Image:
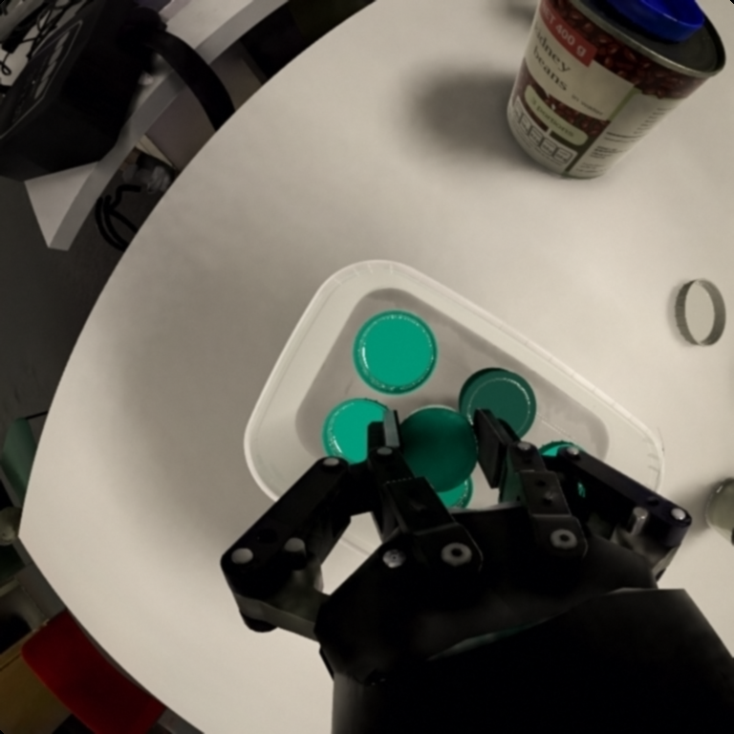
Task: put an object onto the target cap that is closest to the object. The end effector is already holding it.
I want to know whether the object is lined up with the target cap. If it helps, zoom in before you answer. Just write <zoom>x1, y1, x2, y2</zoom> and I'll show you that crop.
<zoom>310, 300, 570, 560</zoom>
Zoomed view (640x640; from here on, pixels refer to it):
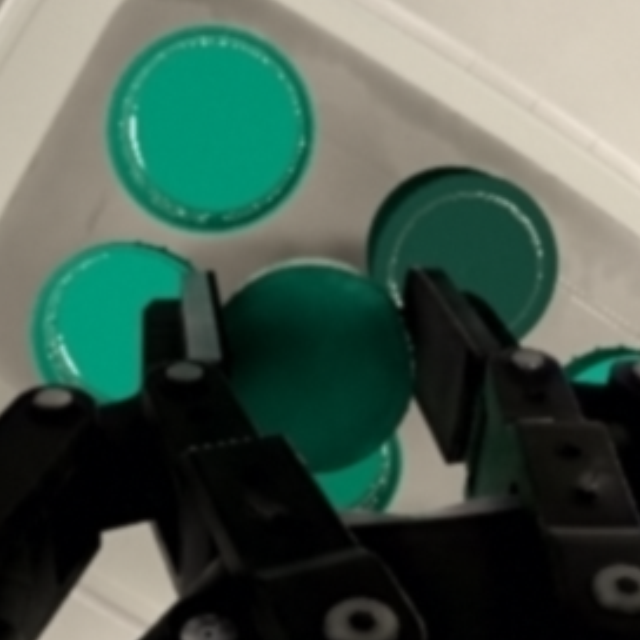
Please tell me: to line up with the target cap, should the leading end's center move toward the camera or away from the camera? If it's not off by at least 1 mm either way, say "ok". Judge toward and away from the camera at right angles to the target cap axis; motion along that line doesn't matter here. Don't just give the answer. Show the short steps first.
Leading end at [309, 362], target cap at [306, 470]
Gap along the axis ≈ 4.4 mm
Pushed straight on, it lands at [309, 355]
Its miss has a component of 114.9 px toward the camera
Scale that way ≈ 4.43 px/mm
Offset = 114.9 / 4.43 = 25.9 mm
=> away
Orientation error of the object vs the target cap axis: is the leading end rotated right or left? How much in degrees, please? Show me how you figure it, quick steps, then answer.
Leading end at [309, 362]
10 mm back along its center line: [308, 372]
If it were straight, that would be at [309, 379]
The difference has a component of 0.8 px left
At about 5.34 px/mm, that's 0.8 / 5.34 = 0.1 mm
Its back end leans asin(0.1 / 10) = 1° that way, so its leading end points right
=> right, 1°
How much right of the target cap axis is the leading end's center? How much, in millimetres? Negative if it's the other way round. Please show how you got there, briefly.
Leading end at [309, 362], target cap at [306, 470]
Gap along the axis ≈ 4.4 mm
Pushed straight on, it lands at [309, 355]
Its miss has a component of 4.8 px right
Scale that way ≈ 4.83 px/mm
Offset = 4.8 / 4.83 = 1.0 mm
=> 1.0
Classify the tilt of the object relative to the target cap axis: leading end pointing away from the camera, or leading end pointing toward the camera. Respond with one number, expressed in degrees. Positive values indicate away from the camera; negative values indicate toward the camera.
8
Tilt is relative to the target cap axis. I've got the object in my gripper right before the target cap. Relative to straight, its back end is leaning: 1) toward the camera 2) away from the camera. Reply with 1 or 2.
1
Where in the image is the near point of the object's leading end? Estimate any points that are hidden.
[306, 257]
